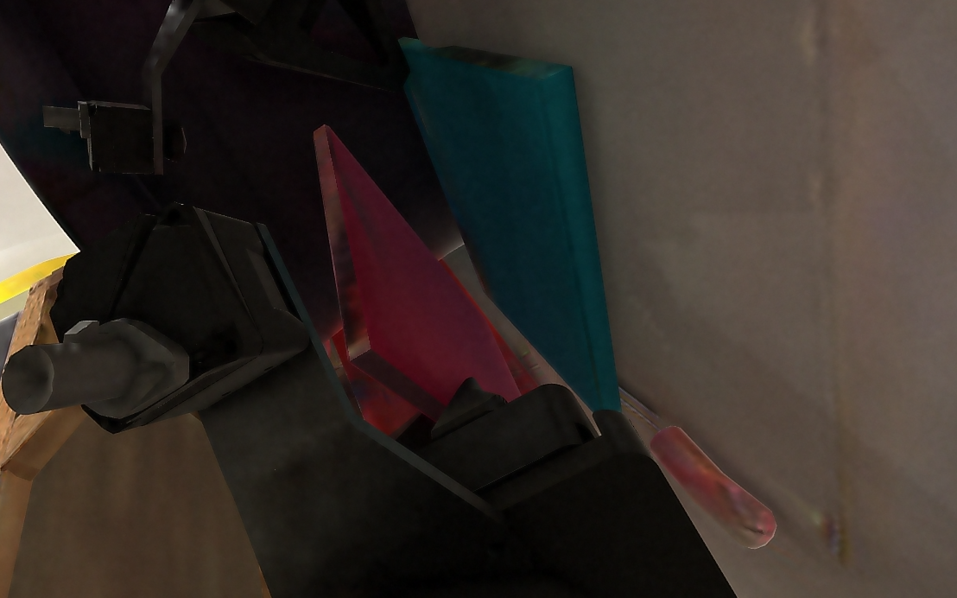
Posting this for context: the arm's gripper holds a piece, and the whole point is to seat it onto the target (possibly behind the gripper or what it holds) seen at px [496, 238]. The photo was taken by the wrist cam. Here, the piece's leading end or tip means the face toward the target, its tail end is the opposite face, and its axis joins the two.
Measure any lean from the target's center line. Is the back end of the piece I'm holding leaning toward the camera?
No.

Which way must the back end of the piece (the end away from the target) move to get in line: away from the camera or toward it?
Toward it

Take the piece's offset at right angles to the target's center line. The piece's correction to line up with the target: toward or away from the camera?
Away

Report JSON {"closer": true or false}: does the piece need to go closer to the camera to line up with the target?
{"closer": false}

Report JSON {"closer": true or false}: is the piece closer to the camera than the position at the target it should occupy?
{"closer": true}

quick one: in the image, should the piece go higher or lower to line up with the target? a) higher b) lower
a

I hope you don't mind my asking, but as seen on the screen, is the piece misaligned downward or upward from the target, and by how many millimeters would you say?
Downward, 30.3 mm
